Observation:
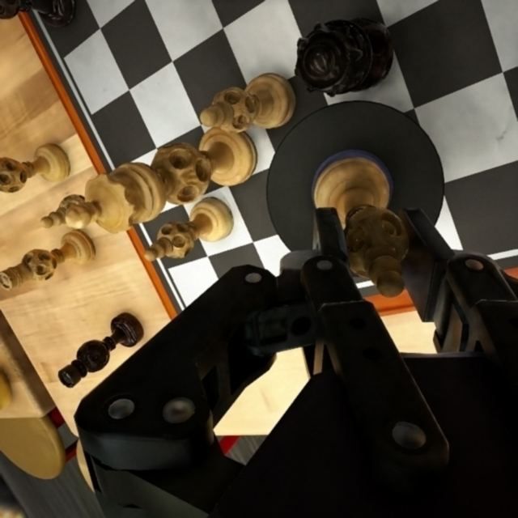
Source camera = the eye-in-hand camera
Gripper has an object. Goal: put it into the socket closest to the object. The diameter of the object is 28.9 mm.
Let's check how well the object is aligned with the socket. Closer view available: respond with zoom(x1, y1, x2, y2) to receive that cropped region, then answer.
zoom(200, 10, 510, 320)
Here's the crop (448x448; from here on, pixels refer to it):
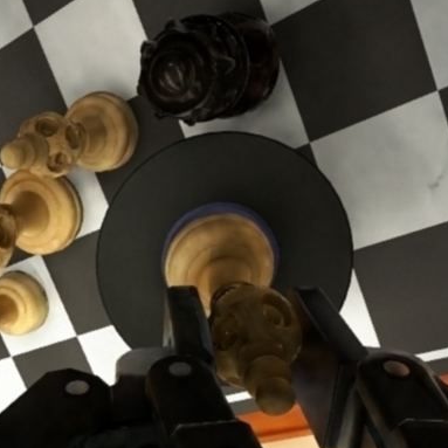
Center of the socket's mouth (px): [219, 261]
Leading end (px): [216, 262]
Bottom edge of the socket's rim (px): [218, 314]
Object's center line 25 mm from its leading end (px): [233, 302]
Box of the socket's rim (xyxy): [165, 206, 273, 314]
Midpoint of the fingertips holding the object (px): [238, 320]
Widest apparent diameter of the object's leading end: 107 px
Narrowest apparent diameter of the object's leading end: 93 px
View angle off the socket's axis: 3°
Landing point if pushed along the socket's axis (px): [218, 263]
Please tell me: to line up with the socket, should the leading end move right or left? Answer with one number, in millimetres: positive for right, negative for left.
0
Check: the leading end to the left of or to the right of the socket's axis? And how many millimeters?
0 mm
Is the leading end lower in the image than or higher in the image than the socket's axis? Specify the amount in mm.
1 mm lower
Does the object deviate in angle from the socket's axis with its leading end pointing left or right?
Left
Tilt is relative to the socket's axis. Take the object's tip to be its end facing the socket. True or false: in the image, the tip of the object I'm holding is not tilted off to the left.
False
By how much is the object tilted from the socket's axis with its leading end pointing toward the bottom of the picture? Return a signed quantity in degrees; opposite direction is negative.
-25
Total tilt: 28°
